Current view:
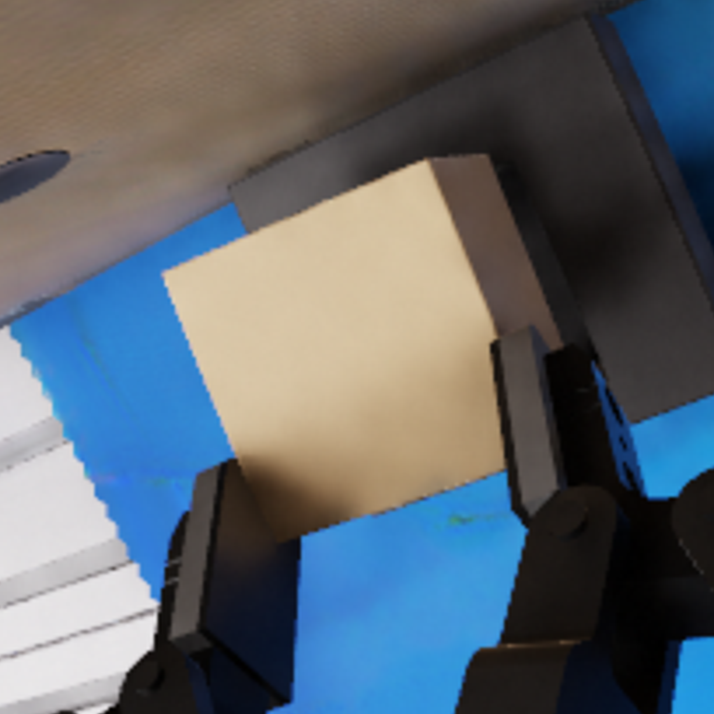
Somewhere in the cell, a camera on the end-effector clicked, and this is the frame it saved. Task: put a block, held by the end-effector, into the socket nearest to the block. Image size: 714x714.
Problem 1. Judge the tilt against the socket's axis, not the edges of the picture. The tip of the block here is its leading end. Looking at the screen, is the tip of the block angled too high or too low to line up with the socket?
Too low

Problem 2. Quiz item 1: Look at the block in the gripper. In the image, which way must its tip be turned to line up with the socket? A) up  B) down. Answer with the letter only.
A
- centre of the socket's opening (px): [455, 314]

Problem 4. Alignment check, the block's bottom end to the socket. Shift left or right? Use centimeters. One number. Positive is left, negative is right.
-0.2
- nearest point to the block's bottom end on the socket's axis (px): [428, 332]

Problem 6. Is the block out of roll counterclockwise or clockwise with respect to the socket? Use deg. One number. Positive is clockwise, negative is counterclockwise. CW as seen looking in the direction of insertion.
1.7

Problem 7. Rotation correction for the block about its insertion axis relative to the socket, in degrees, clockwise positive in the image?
-1.7
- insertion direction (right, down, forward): [0.30, -0.15, 0.94]

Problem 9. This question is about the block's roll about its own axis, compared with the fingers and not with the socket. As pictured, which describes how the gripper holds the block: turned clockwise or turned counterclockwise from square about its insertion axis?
It's held turned clockwise from square.

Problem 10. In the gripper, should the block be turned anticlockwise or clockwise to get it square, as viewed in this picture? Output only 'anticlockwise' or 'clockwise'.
anticlockwise
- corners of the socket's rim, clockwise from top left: [309, 251], [513, 158], [609, 381], [401, 459]
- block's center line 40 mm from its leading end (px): [361, 352]

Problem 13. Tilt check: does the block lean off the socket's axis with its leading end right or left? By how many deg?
left, 3.8 deg

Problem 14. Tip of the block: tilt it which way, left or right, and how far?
3.8° to the right

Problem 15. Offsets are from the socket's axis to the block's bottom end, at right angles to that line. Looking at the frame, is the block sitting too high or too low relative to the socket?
Too high
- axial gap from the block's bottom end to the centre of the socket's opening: 1.9 cm
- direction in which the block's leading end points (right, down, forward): [0.23, -0.12, 0.97]
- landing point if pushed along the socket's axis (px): [447, 299]
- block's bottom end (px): [420, 315]
